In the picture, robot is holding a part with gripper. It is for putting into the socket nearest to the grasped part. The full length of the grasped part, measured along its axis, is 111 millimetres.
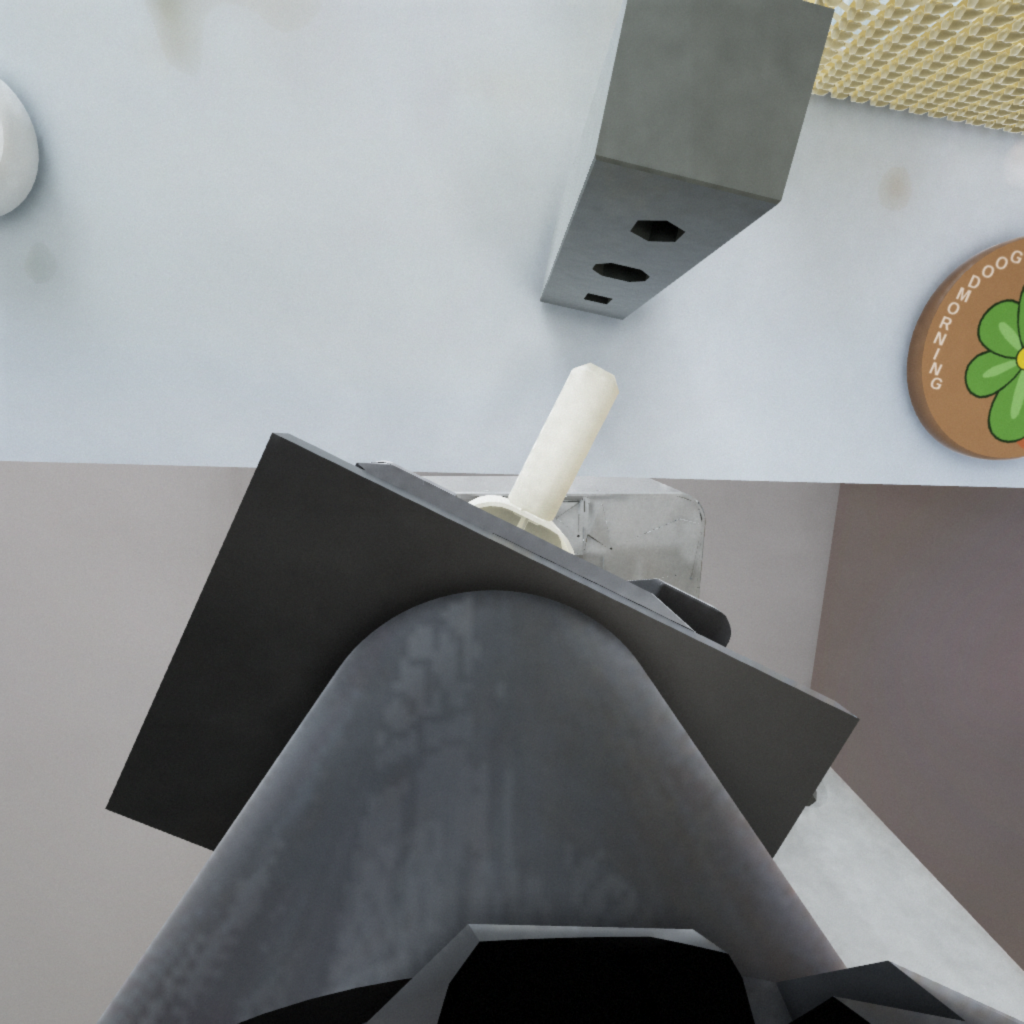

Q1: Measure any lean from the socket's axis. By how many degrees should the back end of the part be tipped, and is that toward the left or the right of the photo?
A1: 14°, toward the right.
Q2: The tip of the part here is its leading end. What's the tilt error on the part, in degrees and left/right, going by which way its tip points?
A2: 14° right
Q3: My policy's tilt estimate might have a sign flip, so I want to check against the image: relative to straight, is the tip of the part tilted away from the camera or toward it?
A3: The tip is tilted away from the camera.
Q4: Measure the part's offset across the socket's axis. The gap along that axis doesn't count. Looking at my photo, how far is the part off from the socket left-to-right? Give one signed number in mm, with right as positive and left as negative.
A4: +0.7 mm
